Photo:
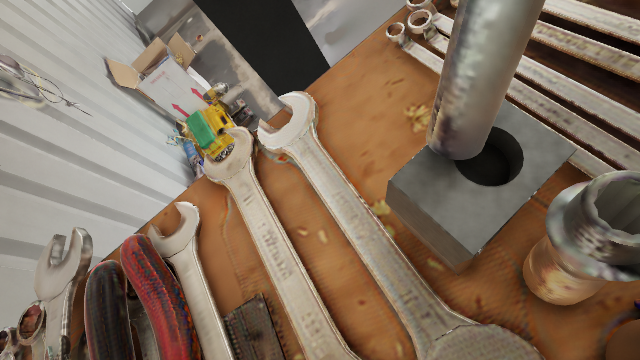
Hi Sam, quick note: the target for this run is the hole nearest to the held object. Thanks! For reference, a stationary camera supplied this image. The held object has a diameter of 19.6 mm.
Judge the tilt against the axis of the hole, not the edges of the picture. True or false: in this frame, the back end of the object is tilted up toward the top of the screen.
True

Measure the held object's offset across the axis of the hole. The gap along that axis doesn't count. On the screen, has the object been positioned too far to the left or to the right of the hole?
It has been positioned too far to the left.

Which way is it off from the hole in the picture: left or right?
Left

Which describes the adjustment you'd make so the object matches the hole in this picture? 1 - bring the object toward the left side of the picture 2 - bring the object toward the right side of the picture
2

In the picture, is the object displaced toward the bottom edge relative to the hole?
No

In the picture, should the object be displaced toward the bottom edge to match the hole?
Yes

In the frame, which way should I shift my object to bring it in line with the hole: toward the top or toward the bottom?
bottom

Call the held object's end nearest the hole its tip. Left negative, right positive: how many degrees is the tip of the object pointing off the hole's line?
-3°

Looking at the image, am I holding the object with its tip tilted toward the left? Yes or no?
Yes

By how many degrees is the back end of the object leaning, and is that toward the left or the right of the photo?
3°, toward the right.
